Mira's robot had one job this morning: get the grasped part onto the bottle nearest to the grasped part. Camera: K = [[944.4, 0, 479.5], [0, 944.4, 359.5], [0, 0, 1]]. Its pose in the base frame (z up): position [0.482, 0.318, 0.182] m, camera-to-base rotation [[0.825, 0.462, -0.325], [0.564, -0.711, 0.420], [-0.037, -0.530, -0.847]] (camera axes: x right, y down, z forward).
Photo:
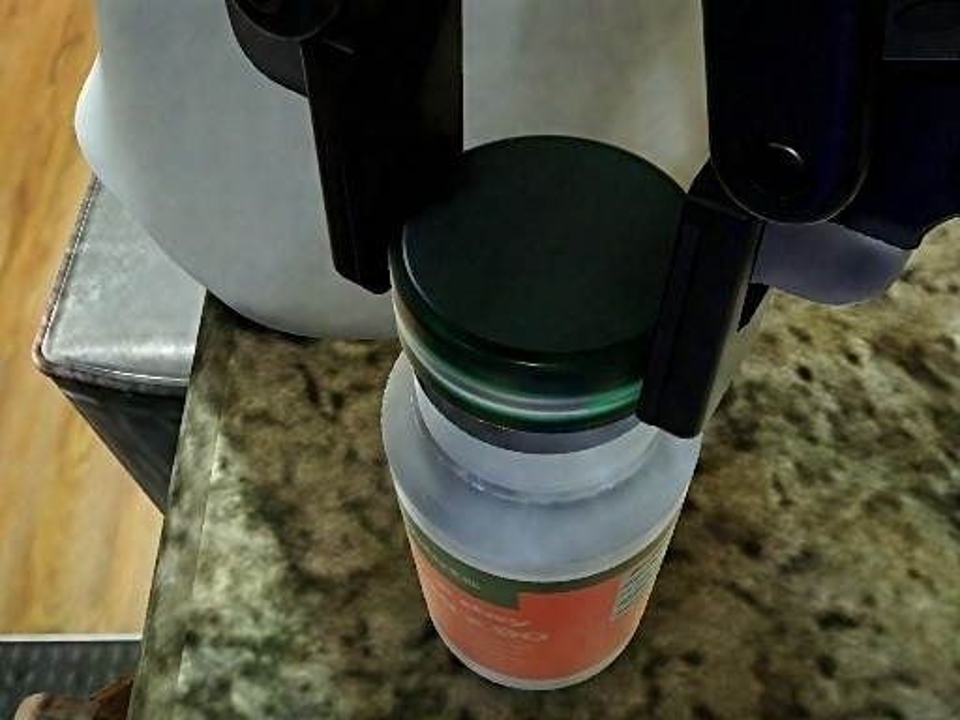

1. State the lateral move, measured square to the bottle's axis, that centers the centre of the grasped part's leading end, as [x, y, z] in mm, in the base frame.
[-0.3, 0.2, 0.0]
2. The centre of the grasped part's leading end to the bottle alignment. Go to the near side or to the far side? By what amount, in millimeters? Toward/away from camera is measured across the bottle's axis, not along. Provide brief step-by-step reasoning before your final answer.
Leading end at (545, 309), bottle at (543, 332)
Gap along the axis ≈ 6.0 mm
Pushed straight on, it lands at (544, 334)
Its miss has a component of 1.7 px to the near side
Scale that way ≈ 6.03 px/mm
Offset = 1.7 / 6.03 = 0.3 mm
Final answer: Far side, 0.3 mm
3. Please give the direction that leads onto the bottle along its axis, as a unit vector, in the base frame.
[0.00, 0.00, -1.00]
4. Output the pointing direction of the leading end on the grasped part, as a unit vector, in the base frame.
[0.02, -0.08, -1.00]
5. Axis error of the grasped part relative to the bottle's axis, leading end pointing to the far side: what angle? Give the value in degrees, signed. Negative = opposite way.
-4
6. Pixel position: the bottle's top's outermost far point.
(547, 226)
